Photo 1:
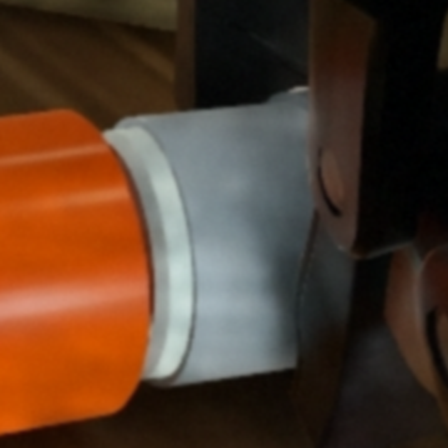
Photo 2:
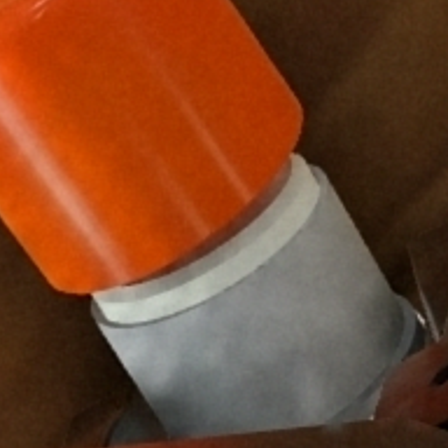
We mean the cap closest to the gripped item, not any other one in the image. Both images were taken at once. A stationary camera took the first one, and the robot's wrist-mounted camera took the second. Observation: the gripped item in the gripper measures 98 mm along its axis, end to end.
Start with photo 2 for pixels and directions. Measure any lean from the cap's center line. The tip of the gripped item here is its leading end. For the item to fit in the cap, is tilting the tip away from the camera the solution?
No

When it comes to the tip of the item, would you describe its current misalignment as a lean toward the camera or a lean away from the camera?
Away

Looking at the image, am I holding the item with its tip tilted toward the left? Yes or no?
No

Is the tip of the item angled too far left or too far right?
Too far right

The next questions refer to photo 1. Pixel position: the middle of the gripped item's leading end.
(110,256)

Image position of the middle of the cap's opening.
(83,261)

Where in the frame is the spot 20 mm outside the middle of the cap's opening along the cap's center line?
(279,230)

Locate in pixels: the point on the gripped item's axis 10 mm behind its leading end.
(212,243)

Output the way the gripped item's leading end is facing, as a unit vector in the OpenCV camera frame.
[-0.94, 0.12, -0.32]

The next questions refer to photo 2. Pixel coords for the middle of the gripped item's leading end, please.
(190,214)

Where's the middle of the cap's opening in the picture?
(175,191)

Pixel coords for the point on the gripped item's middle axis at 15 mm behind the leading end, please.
(271,346)

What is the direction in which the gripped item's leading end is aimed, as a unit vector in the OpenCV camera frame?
[-0.49, -0.82, -0.30]

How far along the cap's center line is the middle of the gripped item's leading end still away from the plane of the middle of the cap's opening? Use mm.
3 mm

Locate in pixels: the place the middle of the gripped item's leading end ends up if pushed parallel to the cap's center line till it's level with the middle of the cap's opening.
(174,192)

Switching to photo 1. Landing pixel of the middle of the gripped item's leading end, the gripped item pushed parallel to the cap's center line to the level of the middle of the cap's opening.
(83,261)

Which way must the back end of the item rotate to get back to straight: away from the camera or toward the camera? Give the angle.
Away from the camera, 4°

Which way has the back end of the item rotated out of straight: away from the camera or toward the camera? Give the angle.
Toward the camera, 4°

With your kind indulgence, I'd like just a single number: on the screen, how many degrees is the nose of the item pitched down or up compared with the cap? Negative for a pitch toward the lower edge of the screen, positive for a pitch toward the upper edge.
+2°

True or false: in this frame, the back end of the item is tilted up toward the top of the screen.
False
